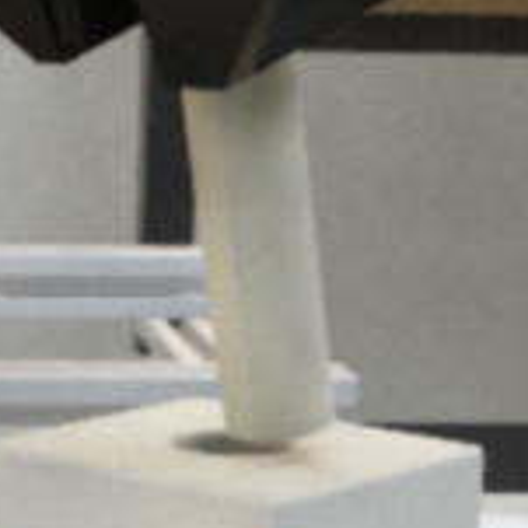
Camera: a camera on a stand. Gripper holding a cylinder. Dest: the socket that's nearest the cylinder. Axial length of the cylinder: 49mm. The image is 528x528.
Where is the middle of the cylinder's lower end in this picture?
(279, 423)
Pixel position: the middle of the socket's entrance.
(231, 442)
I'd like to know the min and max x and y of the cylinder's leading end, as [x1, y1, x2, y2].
[225, 403, 334, 442]
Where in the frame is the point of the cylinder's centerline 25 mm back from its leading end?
(243, 114)
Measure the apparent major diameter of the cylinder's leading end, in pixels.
111 px
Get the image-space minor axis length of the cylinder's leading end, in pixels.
37 px
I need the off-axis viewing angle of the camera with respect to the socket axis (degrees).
79°
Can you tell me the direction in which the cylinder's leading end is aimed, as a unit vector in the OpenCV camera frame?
[0.14, 0.92, 0.36]
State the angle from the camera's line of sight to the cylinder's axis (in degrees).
70°
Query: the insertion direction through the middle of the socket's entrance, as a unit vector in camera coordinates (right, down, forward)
[-0.02, 0.97, 0.23]
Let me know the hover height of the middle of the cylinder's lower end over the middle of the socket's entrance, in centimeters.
0.2 cm
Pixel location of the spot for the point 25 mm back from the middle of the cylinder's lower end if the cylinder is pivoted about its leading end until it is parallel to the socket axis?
(293, 104)
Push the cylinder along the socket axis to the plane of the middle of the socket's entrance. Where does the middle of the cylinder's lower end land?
(278, 452)
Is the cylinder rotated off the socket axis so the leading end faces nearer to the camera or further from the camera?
Further
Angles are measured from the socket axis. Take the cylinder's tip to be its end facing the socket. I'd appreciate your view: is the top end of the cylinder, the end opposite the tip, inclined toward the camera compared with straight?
Yes
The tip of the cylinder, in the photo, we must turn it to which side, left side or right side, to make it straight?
left
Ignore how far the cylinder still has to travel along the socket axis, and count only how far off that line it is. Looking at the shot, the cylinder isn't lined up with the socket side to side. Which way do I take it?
Left
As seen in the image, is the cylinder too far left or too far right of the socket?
Too far right
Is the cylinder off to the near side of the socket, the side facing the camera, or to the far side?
near
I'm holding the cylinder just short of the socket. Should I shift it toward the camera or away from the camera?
I should shift it away from the camera.
